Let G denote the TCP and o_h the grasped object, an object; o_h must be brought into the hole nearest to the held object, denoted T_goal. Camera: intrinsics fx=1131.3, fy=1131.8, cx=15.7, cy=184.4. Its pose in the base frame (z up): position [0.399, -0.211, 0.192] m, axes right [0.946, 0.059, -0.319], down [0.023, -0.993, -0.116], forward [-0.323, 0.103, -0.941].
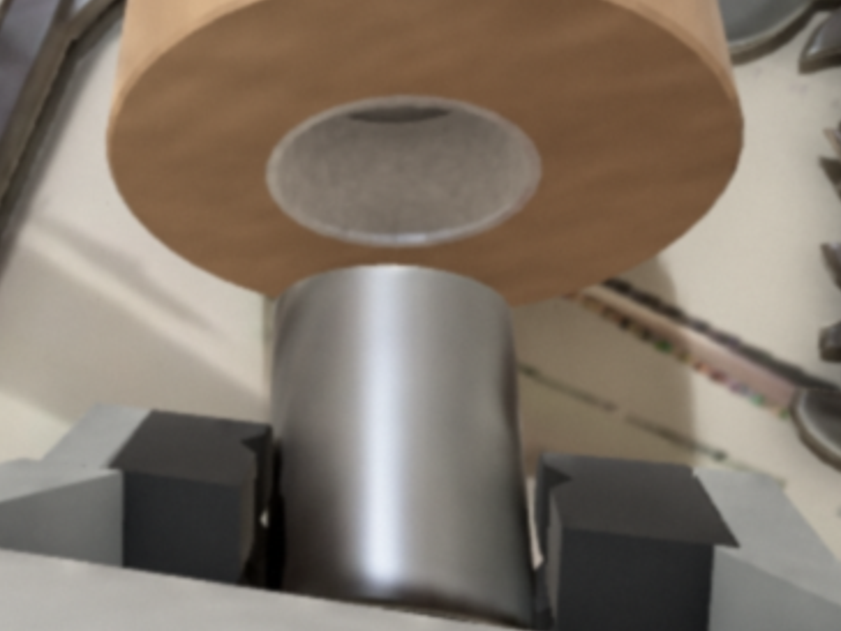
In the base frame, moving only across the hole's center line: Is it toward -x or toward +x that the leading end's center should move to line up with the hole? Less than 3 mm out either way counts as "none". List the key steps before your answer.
Move to the right ≈ 1.0 mm, along [1.00, 0.03, 0.00]
Move further from the camera ≈ 3.8 mm, along [0.01, -0.47, -0.88]
x: 1.0 × 1.0 + 3.8 × 0.01 = 1.0 mm
Answer: none

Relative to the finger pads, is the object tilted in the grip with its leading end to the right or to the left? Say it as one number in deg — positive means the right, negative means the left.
-4

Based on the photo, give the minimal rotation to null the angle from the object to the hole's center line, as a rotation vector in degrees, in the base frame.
[-5, 0, -1]

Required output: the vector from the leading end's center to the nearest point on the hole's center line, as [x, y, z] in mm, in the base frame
[1.0, -1.7, -3.3]

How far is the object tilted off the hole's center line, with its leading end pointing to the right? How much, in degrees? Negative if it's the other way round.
-1

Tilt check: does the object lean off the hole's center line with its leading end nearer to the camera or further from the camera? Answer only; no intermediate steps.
nearer

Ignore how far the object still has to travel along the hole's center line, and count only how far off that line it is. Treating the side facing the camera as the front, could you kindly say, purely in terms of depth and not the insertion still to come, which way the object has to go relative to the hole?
Toward the back

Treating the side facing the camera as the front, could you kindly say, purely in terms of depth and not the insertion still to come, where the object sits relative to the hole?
In front of it
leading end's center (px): [388, 312]
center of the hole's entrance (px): [398, 178]
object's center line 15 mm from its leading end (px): [392, 482]
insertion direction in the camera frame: [0.17, -0.82, 0.54]
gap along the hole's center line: 17.0 mm
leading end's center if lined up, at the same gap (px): [400, 332]
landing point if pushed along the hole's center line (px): [387, 156]
